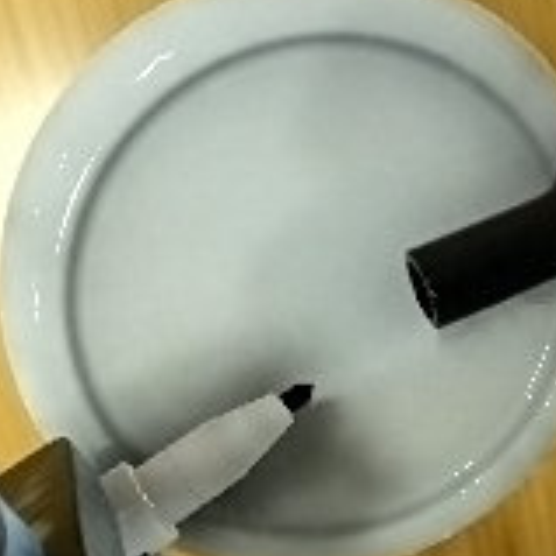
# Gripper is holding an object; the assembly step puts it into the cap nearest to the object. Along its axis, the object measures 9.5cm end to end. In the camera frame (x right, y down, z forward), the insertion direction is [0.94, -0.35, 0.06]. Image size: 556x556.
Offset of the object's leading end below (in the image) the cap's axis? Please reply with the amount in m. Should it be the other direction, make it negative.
0.0052

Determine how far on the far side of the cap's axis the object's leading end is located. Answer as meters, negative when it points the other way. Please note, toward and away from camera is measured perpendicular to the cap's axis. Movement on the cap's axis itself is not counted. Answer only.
-0.0049

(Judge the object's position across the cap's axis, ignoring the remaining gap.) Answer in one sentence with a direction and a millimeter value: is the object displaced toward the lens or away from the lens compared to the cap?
It is displaced 4.9 mm toward the lens.

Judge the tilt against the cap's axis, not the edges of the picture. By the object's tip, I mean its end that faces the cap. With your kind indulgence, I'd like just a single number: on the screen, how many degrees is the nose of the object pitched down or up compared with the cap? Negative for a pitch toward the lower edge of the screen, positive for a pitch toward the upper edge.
+16°

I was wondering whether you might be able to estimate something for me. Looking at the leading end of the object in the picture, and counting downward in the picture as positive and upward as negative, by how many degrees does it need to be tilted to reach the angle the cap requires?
+16°
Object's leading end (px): (314, 384)
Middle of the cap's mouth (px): (420, 290)
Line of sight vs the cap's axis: 80°
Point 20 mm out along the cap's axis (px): (255, 355)
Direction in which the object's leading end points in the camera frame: [0.81, -0.54, 0.23]

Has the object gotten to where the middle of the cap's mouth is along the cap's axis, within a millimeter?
No
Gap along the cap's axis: 0.0152 m
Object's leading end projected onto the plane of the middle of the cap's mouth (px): (445, 330)
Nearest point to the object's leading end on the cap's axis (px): (296, 340)
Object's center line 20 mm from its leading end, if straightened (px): (138, 447)
